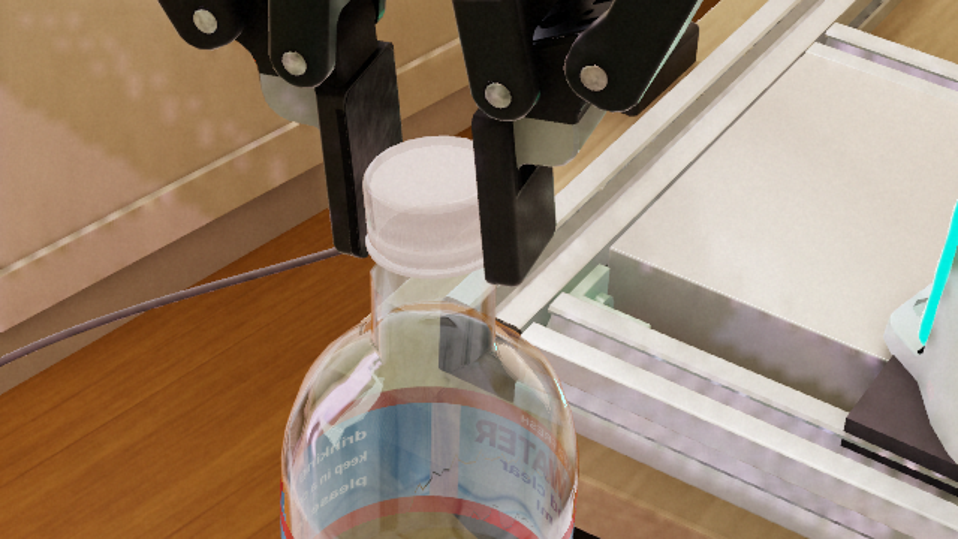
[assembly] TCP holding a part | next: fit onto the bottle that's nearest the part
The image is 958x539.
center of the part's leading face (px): (439, 236)
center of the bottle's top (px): (434, 275)
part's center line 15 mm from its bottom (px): (432, 170)
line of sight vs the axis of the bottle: 51°
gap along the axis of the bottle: 9 mm
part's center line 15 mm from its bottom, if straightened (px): (441, 172)
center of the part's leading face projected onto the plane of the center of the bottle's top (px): (438, 271)

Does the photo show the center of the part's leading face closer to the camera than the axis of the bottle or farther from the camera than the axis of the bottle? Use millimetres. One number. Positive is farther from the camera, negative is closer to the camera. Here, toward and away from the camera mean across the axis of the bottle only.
1

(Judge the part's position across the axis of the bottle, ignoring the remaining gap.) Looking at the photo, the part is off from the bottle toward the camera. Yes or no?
No

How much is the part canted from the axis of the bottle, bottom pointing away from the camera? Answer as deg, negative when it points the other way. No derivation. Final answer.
-3

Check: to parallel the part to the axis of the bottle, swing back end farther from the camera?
no
